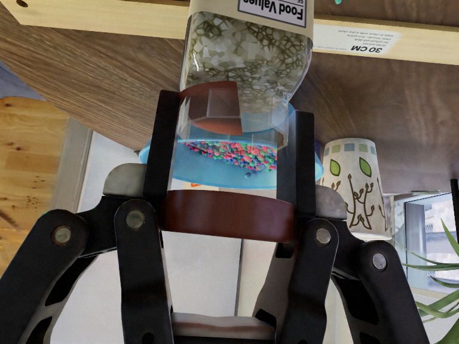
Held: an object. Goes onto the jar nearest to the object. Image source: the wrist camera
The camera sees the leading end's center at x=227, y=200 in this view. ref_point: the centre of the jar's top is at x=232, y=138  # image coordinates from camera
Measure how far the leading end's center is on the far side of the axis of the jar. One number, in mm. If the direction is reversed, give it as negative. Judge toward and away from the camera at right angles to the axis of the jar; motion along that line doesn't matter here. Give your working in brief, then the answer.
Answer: Leading end at x=227, y=200, jar at x=232, y=138
Gap along the axis ≈ 21.3 mm
Pushed straight on, it lands at x=232, y=142
Its miss has a component of 3.3 px away from the camera
Scale that way ≈ 0.96 px/mm
Offset = 3.3 / 0.96 = 3.4 mm
Answer: 3.4
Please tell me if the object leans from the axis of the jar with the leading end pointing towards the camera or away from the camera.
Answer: towards
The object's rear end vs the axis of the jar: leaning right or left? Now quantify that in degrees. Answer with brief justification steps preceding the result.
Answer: Leading end at x=227, y=200
10 mm back along its center line: x=224, y=230
If it were straight, that would be at x=225, y=230
The difference has a component of 0.3 px left
At about 2.98 px/mm, that's 0.3 / 2.98 = 0.1 mm
Its rear end leans asin(0.1 / 10) = 1° that way, so its leading end points right
Answer: left, 1 deg
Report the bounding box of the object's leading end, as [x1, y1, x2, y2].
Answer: [162, 189, 294, 209]
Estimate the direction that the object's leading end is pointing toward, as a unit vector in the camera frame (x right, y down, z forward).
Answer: [0.09, -0.97, 0.21]
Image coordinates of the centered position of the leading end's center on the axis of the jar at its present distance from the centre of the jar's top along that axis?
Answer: x=227, y=199
